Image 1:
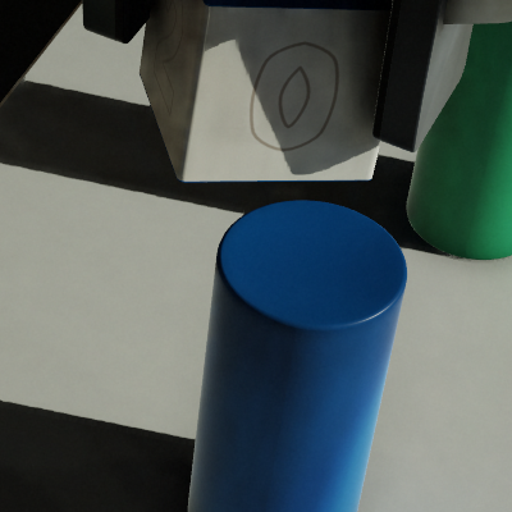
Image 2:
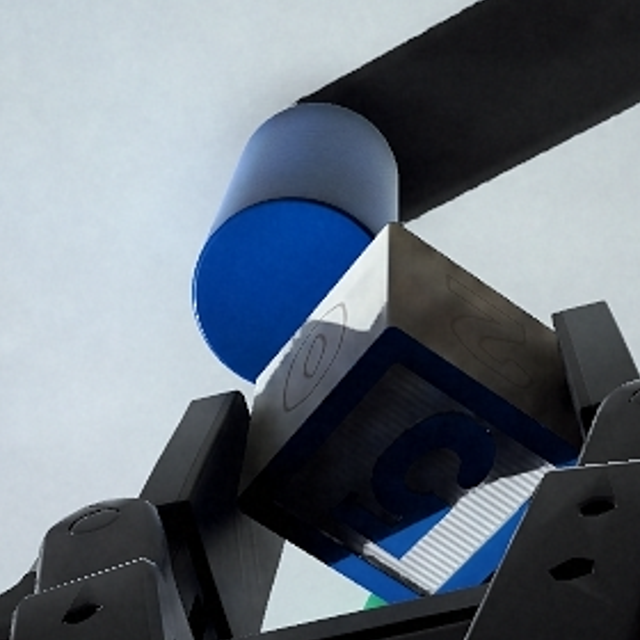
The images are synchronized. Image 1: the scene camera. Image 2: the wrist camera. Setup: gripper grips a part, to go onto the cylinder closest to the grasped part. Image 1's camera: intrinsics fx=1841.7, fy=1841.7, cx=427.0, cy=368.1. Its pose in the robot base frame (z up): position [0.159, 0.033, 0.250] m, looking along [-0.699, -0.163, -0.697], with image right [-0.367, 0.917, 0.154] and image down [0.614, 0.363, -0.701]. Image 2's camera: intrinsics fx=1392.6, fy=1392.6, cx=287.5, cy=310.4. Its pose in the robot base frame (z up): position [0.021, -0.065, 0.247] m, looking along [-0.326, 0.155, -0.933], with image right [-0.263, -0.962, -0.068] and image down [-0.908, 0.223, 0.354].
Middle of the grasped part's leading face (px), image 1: [253, 125]
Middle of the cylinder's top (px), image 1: [313, 260]
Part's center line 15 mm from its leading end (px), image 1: [268, 40]
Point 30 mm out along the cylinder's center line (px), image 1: [336, 104]
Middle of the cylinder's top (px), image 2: [294, 299]
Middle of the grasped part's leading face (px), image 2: [410, 362]
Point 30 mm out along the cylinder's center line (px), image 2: [278, 384]
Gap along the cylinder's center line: 15.1 mm
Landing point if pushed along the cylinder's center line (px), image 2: [409, 321]
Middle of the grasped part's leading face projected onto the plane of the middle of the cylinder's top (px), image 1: [245, 200]

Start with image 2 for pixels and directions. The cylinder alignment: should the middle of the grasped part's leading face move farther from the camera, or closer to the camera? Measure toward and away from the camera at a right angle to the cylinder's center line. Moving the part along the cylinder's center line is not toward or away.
Closer

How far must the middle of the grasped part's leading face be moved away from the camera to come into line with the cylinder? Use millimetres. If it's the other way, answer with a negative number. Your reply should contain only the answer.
-2.1

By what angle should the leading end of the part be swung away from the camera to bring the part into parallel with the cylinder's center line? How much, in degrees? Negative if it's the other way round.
5

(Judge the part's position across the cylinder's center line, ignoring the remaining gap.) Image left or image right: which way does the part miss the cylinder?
Image right

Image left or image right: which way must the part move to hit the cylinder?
Image left

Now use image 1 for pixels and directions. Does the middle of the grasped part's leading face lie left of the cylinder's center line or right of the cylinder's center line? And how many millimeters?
11.6 mm left

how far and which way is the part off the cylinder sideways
11.6 mm left
